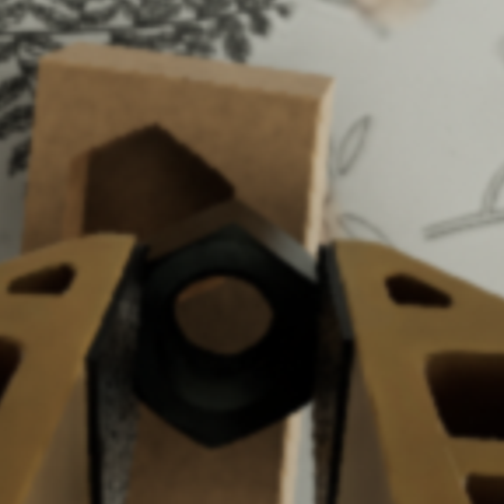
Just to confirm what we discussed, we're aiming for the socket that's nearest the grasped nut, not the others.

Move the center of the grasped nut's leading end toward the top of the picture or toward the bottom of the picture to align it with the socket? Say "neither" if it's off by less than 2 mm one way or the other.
Up
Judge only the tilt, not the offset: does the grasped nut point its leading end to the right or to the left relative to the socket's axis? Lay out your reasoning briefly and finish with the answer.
Leading end at (225, 297)
10 mm back along its center line: (221, 336)
If it were straight, that would be at (199, 344)
The difference has a component of 21.9 px to the right
At about 10.88 px/mm, that's 21.9 / 10.88 = 2.0 mm
Its tail end leans asin(2.0 / 10) = 12° that way, so its leading end points to the left
So: Left
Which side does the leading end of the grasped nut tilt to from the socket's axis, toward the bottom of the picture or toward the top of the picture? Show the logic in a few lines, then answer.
Leading end at (225, 297)
10 mm back along its center line: (221, 336)
If it were straight, that would be at (199, 344)
The difference has a component of 8.9 px toward the top of the picture
At about 11.21 px/mm, that's 8.9 / 11.21 = 0.8 mm
Its tail end leans asin(0.8 / 10) = 5° that way, so its leading end points toward the bottom of the picture
So: Down
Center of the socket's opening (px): (145, 219)
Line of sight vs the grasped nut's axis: 19°
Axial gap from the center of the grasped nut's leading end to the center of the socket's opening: 9.8 mm
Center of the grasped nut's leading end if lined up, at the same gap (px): (116, 252)
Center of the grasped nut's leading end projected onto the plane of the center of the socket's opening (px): (245, 259)
